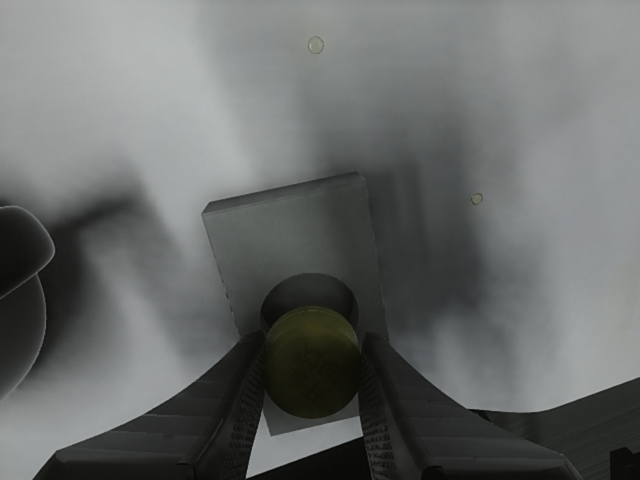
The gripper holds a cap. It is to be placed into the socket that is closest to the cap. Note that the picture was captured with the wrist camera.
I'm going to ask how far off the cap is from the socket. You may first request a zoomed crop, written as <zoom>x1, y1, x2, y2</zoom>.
<zoom>190, 230, 390, 430</zoom>
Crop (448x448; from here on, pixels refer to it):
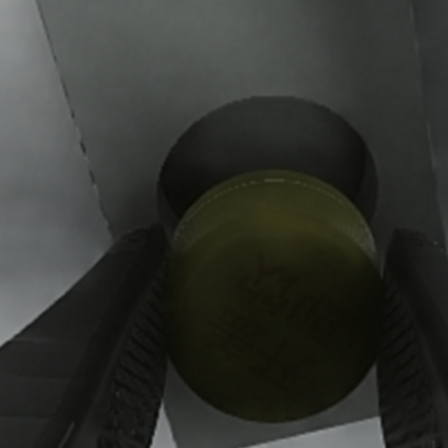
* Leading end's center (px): (272, 267)
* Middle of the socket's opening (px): (268, 196)
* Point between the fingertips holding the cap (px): (273, 285)
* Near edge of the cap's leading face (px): (258, 169)
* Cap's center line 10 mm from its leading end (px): (273, 300)
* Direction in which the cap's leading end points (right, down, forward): [-0.04, -0.18, 0.98]

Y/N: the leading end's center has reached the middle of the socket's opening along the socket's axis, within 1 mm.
No
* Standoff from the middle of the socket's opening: 0.0067 m
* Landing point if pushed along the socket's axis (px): (268, 241)

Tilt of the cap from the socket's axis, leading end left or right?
Right

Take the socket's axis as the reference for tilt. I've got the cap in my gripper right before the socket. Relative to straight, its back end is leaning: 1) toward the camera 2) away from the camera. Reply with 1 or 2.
1

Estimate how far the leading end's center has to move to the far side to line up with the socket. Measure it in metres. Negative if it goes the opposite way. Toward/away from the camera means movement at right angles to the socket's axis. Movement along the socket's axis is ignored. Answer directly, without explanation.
-0.0080

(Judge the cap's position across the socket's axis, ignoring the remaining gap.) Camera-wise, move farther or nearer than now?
Nearer
